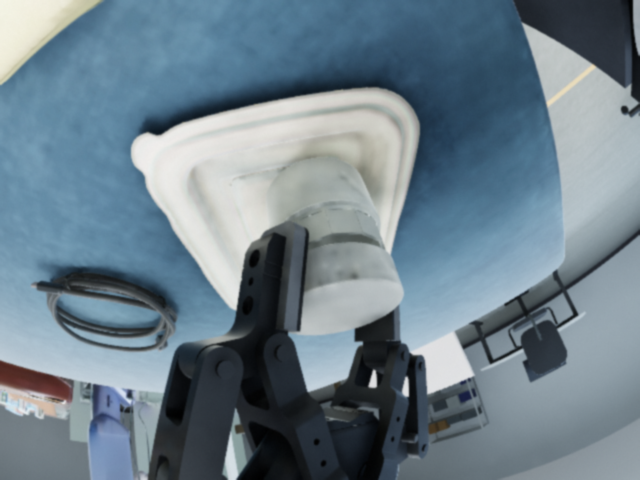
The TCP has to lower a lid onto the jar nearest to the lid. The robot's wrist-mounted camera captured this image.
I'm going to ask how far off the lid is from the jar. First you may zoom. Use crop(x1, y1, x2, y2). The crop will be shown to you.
crop(190, 160, 400, 370)
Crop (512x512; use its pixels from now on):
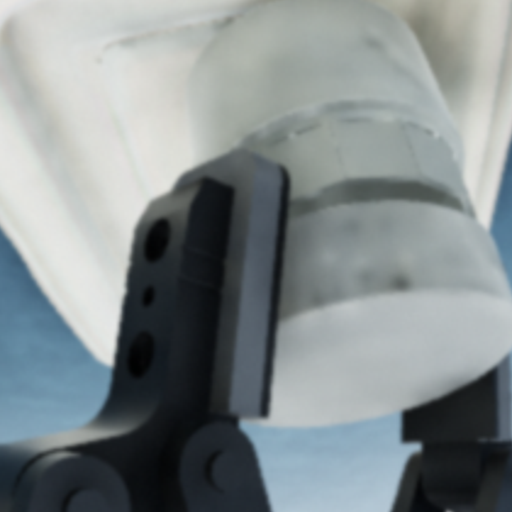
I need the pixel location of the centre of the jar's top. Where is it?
(352, 260)
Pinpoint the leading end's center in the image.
(346, 289)
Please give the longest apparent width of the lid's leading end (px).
308 px
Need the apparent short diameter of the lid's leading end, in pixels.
144 px
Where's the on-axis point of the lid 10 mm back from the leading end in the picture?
(357, 341)
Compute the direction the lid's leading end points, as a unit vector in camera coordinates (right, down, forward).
[-0.18, -0.80, 0.57]
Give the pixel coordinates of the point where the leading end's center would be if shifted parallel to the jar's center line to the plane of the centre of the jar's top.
(339, 264)
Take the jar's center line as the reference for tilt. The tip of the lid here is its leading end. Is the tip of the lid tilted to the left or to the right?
The tip is tilted to the right.
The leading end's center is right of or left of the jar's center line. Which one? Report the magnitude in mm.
Left, 3 mm
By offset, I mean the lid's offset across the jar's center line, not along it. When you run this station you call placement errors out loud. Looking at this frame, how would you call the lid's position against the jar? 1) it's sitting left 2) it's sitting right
1
